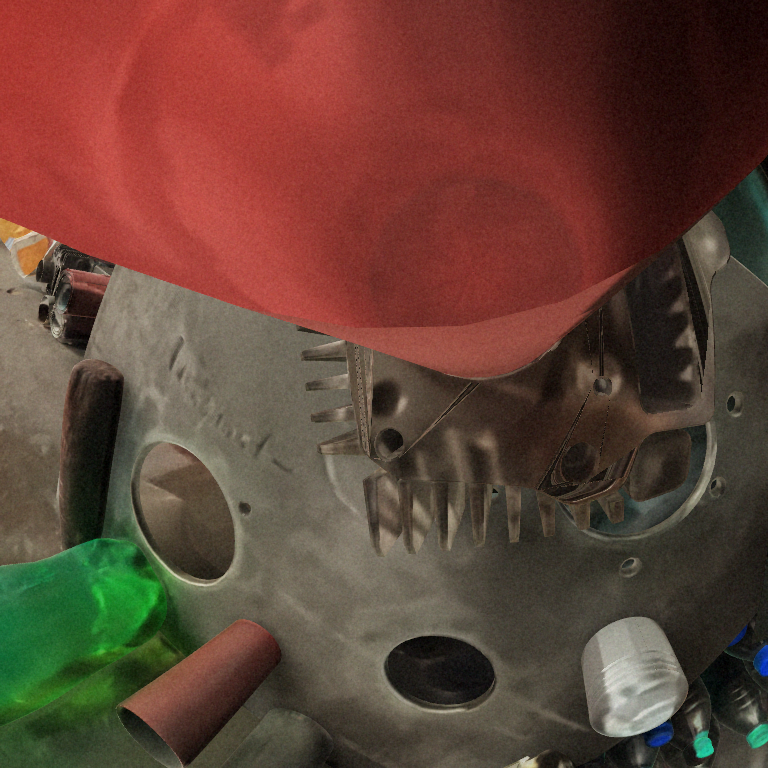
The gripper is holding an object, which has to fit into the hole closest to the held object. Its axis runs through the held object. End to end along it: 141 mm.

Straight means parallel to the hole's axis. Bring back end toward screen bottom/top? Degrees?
Toward screen bottom, 4°
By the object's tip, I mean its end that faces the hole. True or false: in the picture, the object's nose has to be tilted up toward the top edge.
True
